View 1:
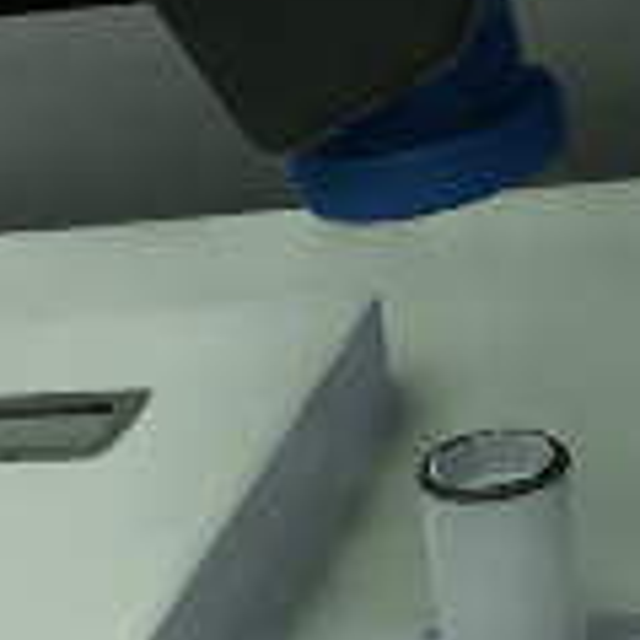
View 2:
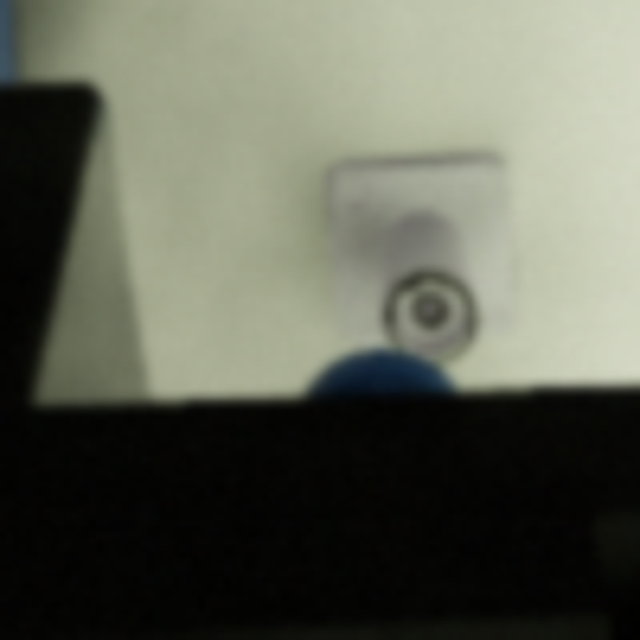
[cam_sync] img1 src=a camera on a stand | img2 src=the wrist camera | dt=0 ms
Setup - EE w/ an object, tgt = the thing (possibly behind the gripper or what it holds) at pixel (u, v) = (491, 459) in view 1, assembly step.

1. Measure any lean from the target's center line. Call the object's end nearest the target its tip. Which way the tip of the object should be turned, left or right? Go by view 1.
It should be turned to the left.

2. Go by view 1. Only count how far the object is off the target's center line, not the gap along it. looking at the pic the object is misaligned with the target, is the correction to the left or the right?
to the right

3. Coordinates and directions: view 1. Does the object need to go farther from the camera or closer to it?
Closer to the camera, by 5 mm.

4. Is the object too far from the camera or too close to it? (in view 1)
Too far from the camera, by 5 mm.
